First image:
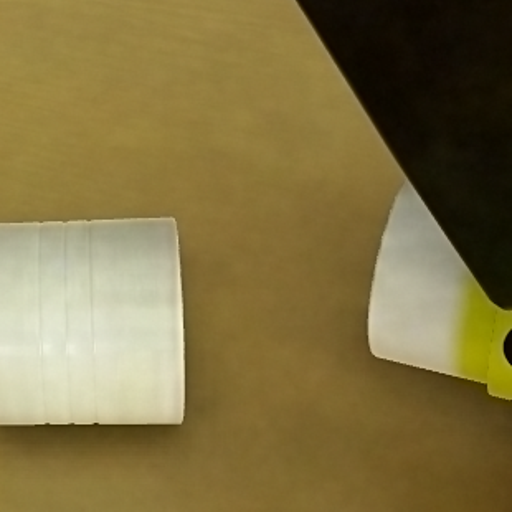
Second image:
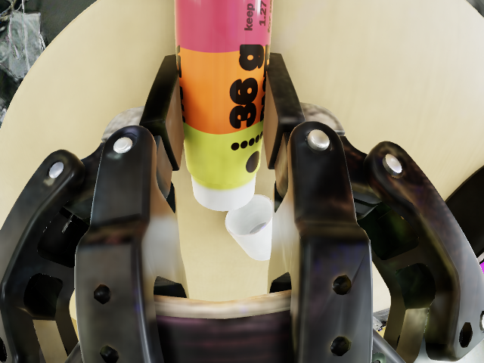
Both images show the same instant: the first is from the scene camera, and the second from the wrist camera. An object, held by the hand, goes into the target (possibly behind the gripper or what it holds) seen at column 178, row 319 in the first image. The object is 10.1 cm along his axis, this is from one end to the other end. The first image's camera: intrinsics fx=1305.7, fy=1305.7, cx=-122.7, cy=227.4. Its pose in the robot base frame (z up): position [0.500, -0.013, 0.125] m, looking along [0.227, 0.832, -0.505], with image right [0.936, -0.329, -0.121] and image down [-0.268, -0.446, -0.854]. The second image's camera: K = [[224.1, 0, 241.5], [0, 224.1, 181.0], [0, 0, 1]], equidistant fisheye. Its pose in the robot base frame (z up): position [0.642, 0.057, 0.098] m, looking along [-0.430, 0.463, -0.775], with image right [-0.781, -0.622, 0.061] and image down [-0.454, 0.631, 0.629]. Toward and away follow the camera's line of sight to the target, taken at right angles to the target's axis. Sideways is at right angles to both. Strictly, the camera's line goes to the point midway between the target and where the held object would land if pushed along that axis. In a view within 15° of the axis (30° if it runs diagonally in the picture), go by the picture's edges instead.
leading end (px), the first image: (397, 260)
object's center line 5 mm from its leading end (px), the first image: (435, 268)
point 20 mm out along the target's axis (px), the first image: (324, 316)
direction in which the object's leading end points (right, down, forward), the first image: [-0.82, -0.20, 0.53]
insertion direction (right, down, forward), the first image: [-0.98, 0.03, 0.18]
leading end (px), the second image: (223, 189)
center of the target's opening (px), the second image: (248, 214)
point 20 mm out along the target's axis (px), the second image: (232, 189)
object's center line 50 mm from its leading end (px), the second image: (222, 71)
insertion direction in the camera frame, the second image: [0.41, 0.69, 0.59]
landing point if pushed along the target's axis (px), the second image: (249, 226)
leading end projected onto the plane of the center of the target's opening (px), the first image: (177, 266)

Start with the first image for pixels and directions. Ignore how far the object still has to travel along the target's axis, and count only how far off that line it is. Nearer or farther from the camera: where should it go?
farther

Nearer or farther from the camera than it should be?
nearer

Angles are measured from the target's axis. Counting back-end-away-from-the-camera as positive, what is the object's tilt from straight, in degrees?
-22 degrees

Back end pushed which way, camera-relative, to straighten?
Away from the camera.

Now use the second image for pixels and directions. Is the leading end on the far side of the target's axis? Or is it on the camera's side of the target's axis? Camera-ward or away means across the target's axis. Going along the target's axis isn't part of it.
camera's side
